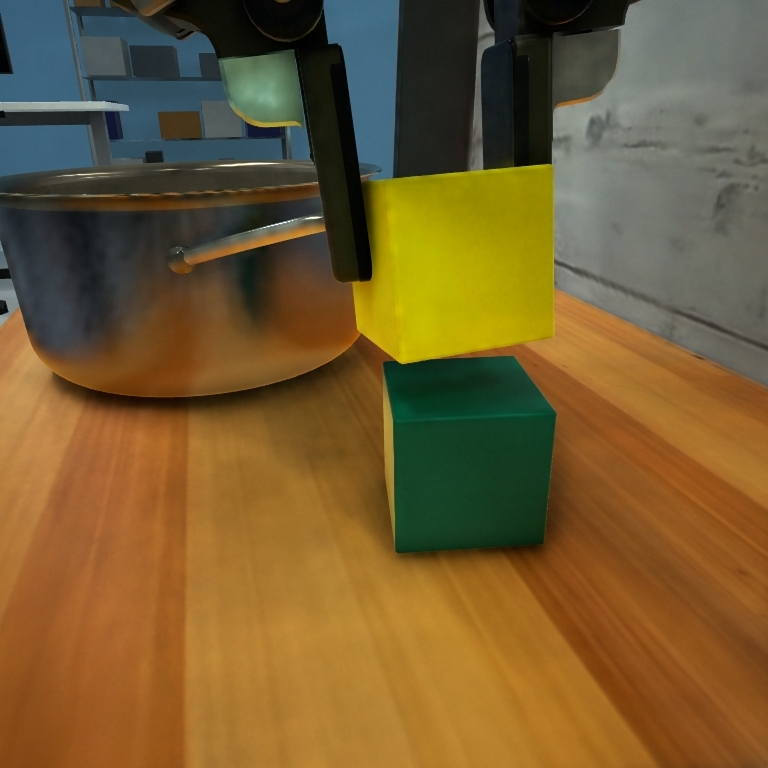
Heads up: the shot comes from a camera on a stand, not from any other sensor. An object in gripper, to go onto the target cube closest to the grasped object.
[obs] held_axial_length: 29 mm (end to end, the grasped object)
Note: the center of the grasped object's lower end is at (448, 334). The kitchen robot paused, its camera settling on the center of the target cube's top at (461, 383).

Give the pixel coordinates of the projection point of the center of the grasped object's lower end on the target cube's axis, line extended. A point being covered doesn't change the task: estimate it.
(462, 335)
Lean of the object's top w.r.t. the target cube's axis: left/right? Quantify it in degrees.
4.4° left
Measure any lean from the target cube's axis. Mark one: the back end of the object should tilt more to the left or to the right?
right
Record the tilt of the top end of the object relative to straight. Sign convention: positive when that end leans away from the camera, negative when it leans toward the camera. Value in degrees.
4.6°
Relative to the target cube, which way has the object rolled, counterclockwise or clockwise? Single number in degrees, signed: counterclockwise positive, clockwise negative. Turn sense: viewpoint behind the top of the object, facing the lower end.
13.2
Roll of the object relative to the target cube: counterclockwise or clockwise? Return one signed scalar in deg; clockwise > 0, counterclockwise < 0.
-13.2
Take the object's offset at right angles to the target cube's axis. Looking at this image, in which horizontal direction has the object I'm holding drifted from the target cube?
To the left.
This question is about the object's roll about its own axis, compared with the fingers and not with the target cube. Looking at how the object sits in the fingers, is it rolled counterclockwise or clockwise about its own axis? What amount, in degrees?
11.1° counterclockwise
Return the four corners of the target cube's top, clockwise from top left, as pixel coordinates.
(381, 360), (515, 354), (559, 412), (392, 420)
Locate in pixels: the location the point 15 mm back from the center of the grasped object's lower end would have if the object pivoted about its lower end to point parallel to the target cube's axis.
(449, 256)
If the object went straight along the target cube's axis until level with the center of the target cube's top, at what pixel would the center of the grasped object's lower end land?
(447, 382)
